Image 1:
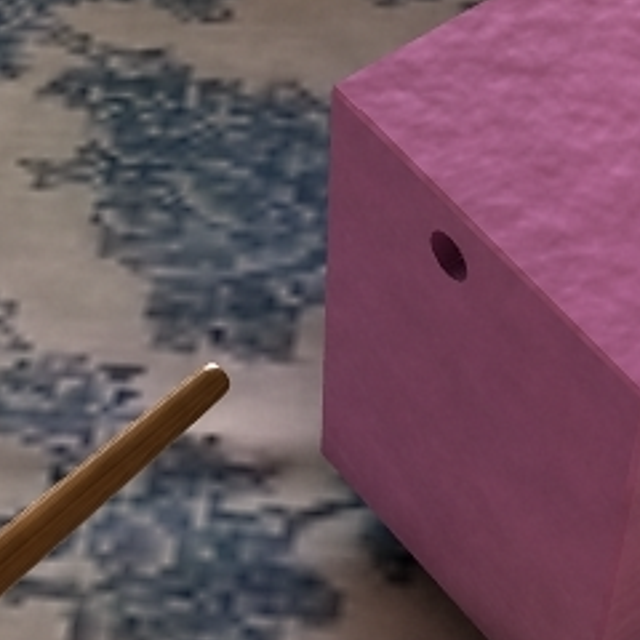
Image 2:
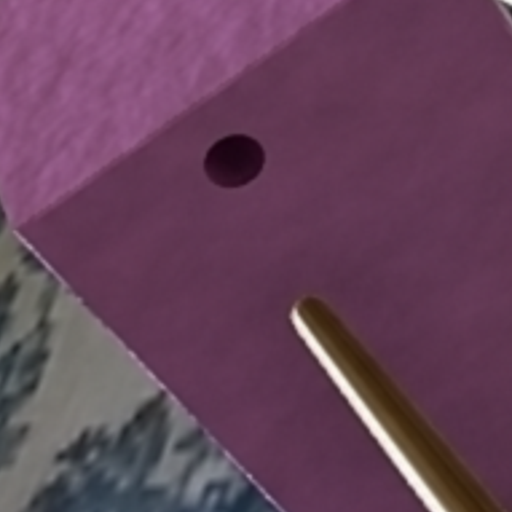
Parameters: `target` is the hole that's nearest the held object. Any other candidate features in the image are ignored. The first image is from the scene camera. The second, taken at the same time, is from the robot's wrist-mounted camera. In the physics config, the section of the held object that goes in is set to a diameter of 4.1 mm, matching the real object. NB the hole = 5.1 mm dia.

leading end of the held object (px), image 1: [221, 374]
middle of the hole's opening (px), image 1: [448, 256]
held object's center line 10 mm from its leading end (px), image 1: [133, 449]
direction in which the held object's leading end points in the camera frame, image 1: [0.74, -0.61, 0.28]
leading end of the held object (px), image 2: [305, 307]
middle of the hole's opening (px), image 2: [234, 161]
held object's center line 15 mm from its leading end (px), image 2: [396, 422]
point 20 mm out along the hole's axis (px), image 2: [304, 297]
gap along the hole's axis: 24.8 mm
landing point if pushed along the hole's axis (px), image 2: [216, 136]
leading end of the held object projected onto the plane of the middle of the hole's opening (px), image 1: [452, 236]
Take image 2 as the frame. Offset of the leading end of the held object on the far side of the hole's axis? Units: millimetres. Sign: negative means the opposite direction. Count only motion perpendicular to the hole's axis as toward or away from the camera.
-3.0
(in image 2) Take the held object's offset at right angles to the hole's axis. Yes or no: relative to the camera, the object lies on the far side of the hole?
No
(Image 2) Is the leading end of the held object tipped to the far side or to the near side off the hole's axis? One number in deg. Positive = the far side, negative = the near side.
-5.7
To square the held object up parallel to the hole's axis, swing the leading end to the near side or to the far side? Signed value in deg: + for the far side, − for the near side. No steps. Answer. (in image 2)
5.7
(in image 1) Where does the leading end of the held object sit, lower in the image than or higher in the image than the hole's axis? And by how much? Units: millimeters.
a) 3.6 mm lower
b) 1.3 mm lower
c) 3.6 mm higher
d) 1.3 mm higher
d
